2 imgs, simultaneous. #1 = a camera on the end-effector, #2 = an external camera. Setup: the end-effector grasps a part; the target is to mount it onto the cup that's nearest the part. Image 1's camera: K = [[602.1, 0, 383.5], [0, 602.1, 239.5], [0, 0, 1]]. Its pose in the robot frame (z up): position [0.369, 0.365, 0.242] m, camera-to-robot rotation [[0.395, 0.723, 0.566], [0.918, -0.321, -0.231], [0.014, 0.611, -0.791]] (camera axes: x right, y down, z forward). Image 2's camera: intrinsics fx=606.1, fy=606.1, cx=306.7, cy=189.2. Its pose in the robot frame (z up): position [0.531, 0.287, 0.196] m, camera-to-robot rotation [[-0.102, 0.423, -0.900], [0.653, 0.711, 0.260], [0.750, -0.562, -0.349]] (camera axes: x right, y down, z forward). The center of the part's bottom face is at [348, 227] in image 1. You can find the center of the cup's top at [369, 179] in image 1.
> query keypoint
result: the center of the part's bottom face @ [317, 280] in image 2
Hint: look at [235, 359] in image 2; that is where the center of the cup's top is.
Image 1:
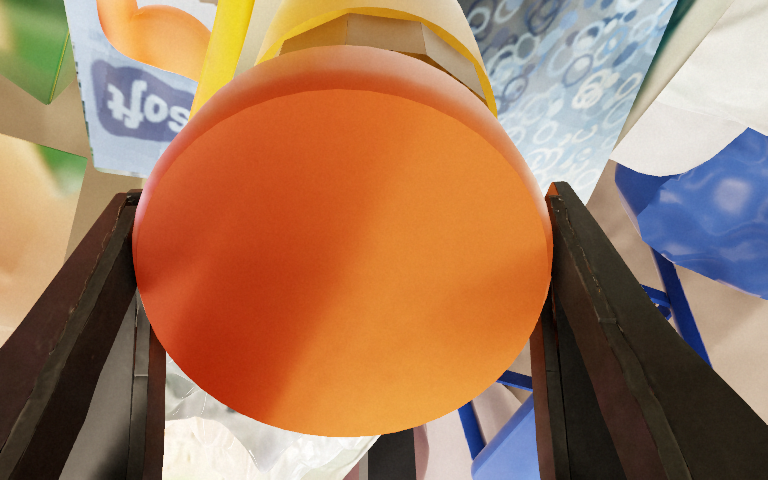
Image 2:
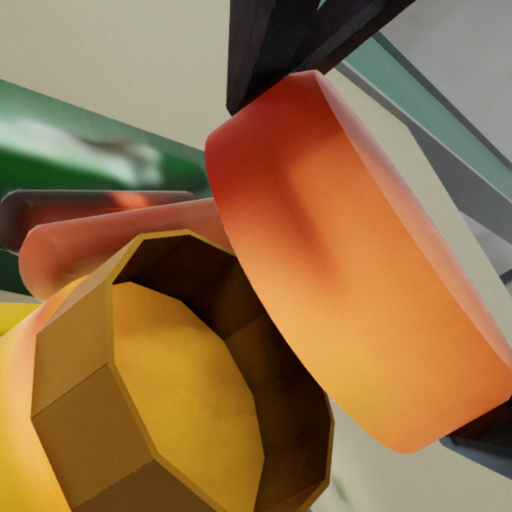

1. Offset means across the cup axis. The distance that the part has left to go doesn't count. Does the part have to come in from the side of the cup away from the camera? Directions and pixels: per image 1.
No
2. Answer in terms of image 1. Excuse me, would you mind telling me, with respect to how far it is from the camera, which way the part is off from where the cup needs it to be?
Too near the camera
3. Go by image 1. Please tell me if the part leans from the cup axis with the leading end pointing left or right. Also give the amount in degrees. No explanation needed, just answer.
1 deg left
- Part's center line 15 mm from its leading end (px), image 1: [346, 265]
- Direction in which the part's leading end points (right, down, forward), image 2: [-0.81, 0.55, 0.19]
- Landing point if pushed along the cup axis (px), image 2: [232, 337]
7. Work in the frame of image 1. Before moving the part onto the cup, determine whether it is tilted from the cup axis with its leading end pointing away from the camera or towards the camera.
Away
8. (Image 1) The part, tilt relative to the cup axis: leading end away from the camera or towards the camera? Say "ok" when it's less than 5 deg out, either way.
Away
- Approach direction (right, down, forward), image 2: [-0.75, 0.56, 0.35]
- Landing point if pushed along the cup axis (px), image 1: [351, 166]
